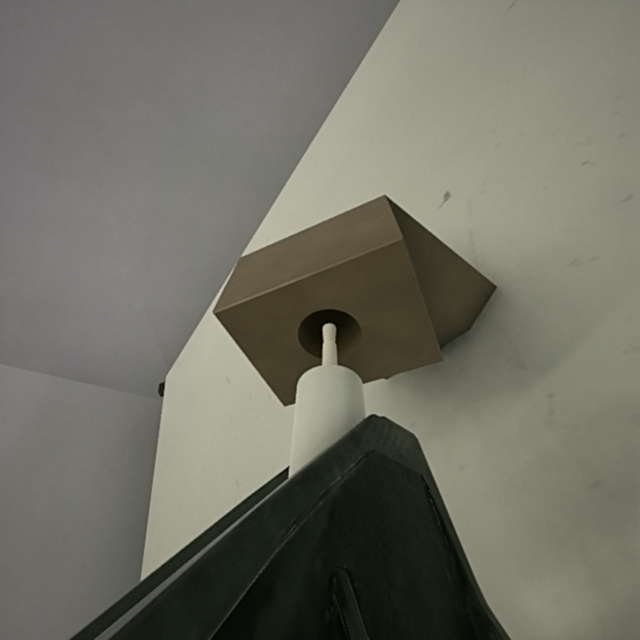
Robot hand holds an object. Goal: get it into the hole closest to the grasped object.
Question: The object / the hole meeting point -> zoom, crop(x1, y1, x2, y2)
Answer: crop(220, 240, 470, 490)
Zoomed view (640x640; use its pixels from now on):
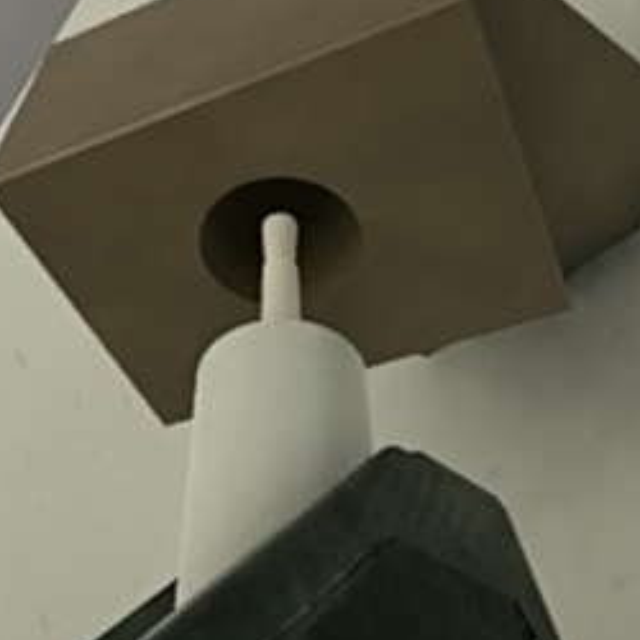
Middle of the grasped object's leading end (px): (279, 222)
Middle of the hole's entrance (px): (280, 244)
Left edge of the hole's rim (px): (198, 243)
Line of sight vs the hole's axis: 38°
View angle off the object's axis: 36°
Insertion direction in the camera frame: [0.03, -0.58, 0.81]
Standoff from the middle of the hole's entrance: 2.2 mm
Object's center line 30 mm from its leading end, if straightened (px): (276, 428)
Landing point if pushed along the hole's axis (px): (279, 210)
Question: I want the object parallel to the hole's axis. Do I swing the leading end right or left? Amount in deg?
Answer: Right, 1°
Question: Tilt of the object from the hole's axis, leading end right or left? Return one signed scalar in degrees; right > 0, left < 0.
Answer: -1
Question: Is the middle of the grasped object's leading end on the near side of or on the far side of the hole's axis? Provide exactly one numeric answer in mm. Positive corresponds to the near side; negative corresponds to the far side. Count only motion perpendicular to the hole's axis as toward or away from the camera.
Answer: 5.0
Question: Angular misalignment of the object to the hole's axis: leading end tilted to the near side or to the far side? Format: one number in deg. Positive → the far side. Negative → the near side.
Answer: 0
